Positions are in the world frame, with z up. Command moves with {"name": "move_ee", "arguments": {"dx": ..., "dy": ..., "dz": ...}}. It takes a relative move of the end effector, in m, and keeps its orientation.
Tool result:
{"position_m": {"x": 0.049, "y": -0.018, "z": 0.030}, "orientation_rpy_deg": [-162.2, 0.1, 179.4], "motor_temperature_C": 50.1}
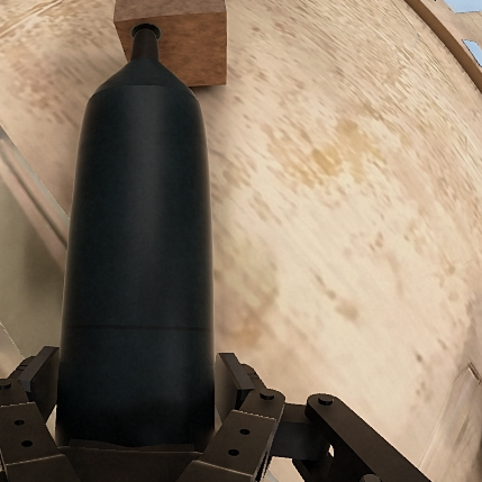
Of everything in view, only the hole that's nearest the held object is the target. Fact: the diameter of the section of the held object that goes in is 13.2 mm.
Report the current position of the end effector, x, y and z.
{"x": 0.049, "y": -0.018, "z": 0.030}
